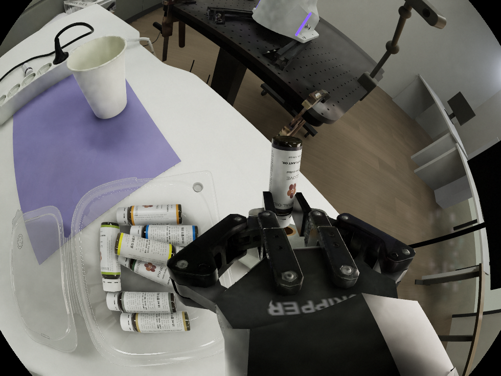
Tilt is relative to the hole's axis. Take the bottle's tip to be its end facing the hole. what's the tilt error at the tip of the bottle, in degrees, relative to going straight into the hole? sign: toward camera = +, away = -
-17°

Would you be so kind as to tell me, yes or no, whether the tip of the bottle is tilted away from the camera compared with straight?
Yes

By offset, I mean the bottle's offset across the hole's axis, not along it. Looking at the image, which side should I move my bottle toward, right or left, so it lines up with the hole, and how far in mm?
Right, 3 mm
